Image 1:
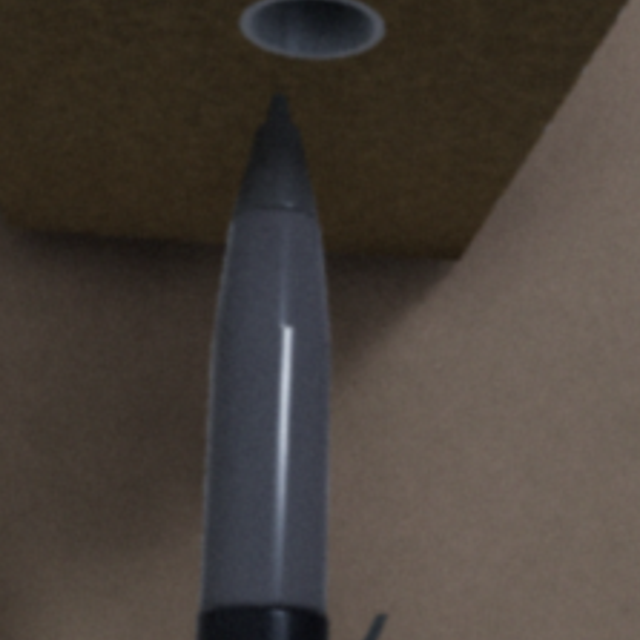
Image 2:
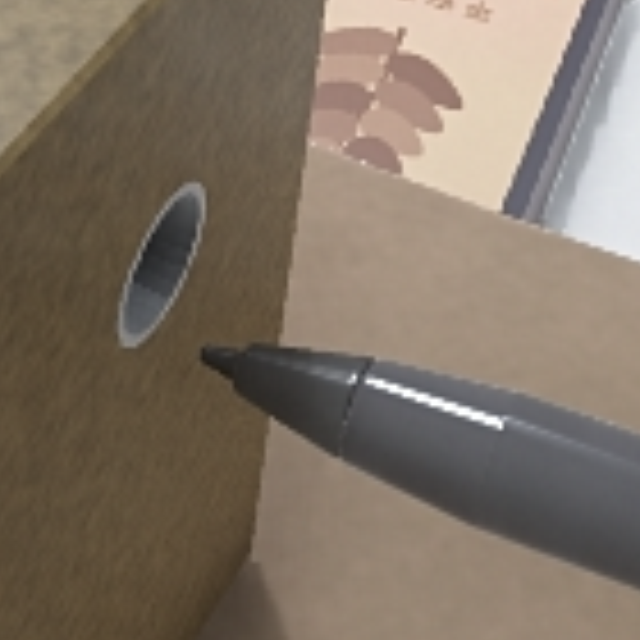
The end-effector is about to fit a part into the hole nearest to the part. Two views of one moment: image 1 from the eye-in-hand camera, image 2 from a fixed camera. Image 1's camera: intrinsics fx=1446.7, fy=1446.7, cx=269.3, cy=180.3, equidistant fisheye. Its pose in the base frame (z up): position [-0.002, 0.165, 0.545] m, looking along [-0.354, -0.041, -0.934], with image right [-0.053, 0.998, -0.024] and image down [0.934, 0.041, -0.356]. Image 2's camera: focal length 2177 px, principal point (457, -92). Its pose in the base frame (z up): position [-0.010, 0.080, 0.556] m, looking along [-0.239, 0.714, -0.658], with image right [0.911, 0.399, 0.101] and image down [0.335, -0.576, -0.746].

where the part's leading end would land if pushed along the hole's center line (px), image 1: (281, 46)
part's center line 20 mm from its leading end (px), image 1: (272, 320)
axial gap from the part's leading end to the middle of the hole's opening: 4 mm

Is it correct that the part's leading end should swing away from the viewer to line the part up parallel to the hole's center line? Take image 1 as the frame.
no

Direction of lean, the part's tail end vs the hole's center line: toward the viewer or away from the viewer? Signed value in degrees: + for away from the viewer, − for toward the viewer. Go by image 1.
-4
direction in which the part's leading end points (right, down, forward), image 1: [0.03, -0.91, 0.42]

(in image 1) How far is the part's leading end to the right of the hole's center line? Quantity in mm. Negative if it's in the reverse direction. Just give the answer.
-2

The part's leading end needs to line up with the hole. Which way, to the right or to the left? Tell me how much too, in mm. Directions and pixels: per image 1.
2 mm right

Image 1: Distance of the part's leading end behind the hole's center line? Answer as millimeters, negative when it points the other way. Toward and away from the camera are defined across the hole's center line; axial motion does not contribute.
4

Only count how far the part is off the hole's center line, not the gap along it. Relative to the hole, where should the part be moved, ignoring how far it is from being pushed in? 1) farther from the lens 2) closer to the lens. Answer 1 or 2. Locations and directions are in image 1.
2
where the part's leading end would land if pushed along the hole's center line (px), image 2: (143, 327)
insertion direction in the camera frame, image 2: [-0.91, -0.33, 0.24]
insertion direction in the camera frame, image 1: [0.05, -0.93, 0.35]
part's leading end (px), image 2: (199, 351)
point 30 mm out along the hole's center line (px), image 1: (295, 386)
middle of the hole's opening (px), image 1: (312, 27)

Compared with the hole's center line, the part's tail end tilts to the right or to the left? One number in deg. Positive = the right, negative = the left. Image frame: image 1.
1
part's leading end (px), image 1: (279, 92)
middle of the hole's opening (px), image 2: (162, 264)
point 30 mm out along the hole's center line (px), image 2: (572, 438)

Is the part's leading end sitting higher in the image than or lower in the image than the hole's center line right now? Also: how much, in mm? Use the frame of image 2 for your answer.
4 mm lower
